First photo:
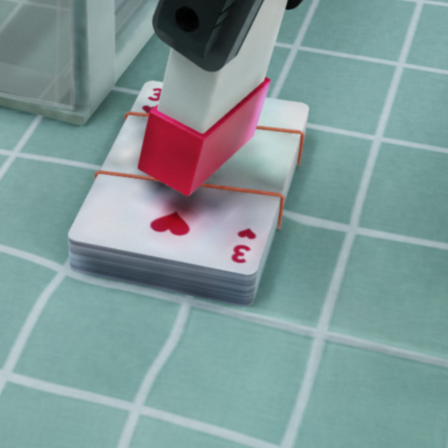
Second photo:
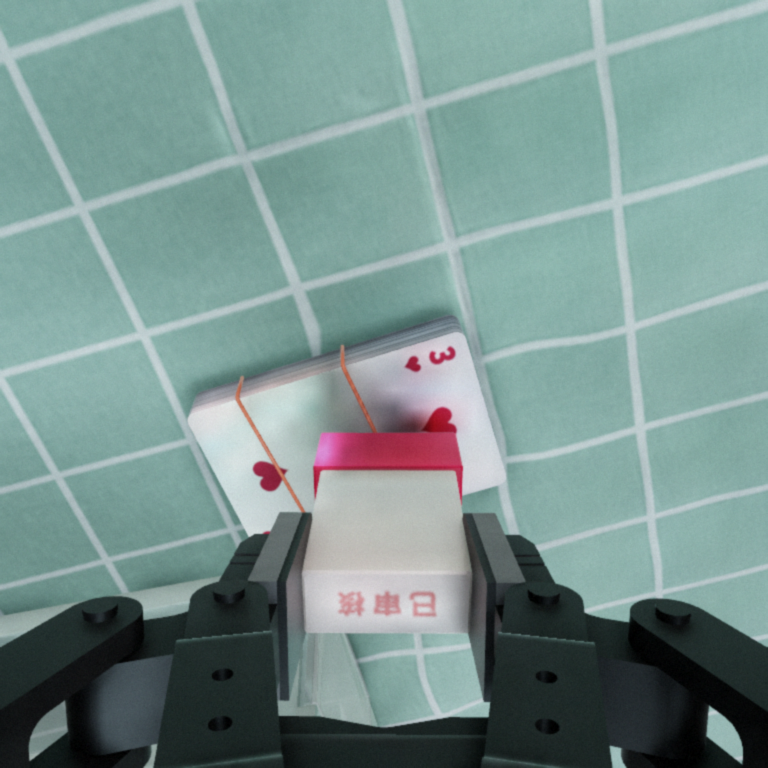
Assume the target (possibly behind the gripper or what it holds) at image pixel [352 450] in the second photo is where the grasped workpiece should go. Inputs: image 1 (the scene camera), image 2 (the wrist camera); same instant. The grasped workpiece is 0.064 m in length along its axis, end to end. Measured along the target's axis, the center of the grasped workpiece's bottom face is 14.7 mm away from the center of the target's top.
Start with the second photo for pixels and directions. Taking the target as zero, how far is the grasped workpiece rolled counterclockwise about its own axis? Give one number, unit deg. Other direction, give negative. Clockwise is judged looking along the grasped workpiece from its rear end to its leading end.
-17.8
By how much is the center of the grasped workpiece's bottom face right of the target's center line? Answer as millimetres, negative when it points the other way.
10.2
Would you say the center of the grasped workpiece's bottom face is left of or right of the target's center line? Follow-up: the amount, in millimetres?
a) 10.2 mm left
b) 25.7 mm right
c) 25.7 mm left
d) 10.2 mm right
d
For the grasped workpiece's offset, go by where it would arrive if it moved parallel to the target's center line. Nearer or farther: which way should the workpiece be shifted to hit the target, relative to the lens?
Farther
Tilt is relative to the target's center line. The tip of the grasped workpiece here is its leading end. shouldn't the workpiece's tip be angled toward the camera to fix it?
yes
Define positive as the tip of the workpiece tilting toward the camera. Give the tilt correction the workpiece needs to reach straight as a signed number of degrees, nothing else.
8.3
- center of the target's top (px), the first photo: [195, 167]
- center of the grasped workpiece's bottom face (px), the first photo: [196, 152]
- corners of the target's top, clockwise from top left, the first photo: [142, 78], [313, 103], [260, 277], [62, 238]
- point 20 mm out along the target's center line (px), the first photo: [198, 114]
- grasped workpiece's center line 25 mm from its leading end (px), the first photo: [214, 82]
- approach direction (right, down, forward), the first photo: [0.07, 0.71, 0.70]
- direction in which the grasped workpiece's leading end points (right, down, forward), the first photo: [-0.08, 0.68, 0.73]
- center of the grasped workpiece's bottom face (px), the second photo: [388, 460]
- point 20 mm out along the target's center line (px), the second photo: [353, 490]
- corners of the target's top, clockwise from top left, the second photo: [181, 413], [462, 325], [509, 484], [258, 557]
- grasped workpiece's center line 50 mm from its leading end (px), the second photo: [387, 563]
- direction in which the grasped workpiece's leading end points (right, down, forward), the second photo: [0.01, -0.34, 0.94]
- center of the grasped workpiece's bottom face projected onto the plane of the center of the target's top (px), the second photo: [385, 432]
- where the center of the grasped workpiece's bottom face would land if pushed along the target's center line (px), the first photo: [194, 191]
